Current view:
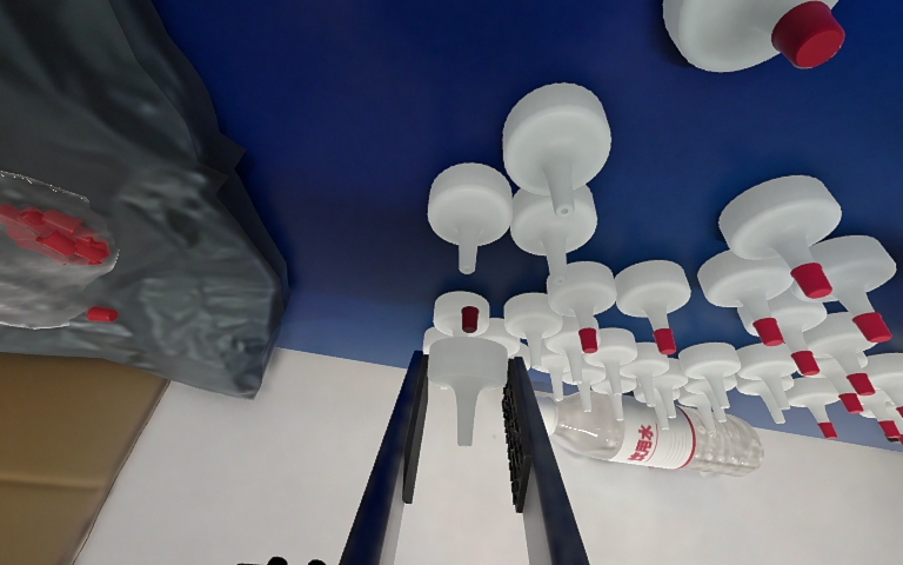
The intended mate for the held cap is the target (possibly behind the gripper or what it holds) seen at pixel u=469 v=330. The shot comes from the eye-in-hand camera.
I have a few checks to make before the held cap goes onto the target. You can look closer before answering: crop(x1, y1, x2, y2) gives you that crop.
crop(390, 300, 530, 440)
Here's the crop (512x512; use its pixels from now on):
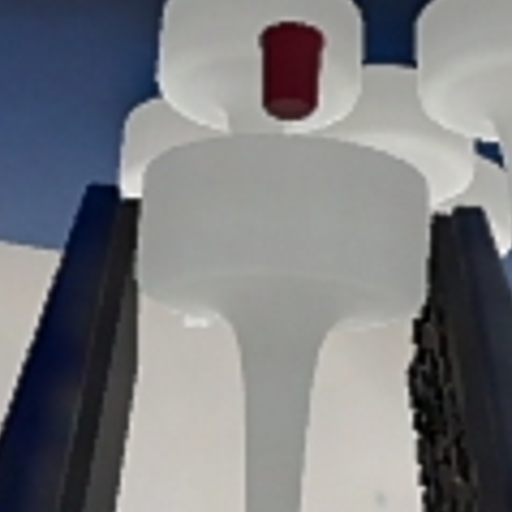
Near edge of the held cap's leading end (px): (287,133)
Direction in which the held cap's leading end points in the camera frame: [0.06, -0.87, 0.48]
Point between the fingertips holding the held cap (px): (279,288)
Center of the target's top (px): (289,110)
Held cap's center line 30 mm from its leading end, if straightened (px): (274,452)
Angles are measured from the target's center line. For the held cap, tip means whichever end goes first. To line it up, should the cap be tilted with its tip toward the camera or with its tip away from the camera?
Tilt it 6° with its tip away from the camera.
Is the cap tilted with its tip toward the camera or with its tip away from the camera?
It's tilted 6° with its tip toward the camera.
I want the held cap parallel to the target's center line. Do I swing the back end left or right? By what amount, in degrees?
0 degrees
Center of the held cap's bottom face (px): (285,183)
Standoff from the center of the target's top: 9.6 mm
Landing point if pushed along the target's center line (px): (288,109)
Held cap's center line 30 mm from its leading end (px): (274,457)
